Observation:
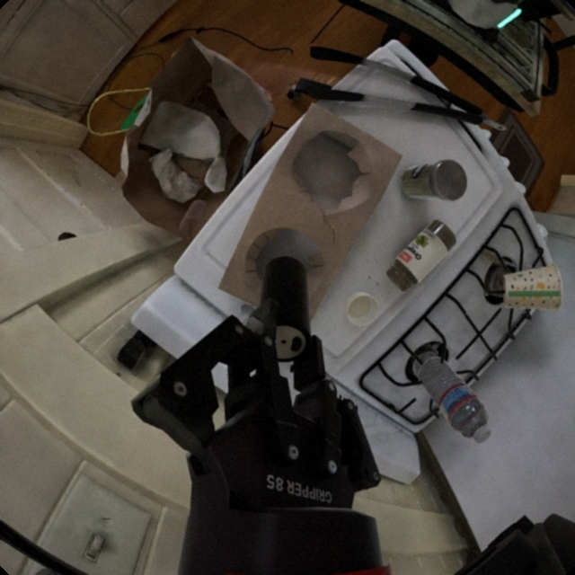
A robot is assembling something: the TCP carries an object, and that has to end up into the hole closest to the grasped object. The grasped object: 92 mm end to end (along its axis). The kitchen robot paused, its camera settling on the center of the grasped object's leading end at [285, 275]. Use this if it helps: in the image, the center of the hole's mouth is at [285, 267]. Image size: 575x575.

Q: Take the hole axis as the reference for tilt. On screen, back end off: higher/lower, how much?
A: Lower, 13°

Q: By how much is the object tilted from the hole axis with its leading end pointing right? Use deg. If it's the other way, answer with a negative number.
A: 2
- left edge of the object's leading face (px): [263, 275]
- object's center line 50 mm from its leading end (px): [284, 306]
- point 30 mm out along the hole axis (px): [285, 275]
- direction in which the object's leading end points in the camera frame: [0.01, -0.52, 0.86]

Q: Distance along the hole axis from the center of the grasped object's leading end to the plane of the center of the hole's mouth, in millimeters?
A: Unclear from nearly end-on: probably 4 to 33 mm. A look from the side would help.
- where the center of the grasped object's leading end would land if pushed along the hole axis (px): [284, 268]
